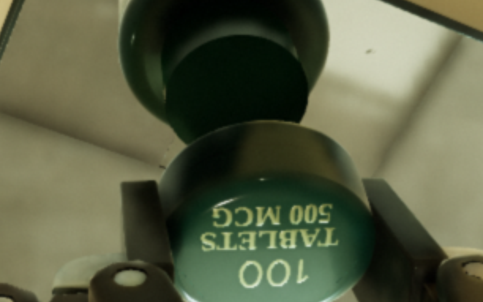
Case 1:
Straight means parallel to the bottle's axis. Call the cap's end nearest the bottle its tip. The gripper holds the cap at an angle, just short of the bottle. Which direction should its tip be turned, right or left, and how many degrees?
Left, 3.2 degrees
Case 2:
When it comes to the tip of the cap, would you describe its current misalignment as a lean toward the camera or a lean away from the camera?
Toward
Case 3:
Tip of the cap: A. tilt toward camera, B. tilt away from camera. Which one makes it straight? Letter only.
B
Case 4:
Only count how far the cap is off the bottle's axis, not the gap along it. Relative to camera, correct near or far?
Near
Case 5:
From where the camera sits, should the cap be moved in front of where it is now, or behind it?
in front
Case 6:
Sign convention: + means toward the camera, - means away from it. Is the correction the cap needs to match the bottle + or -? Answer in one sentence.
The correction is +.
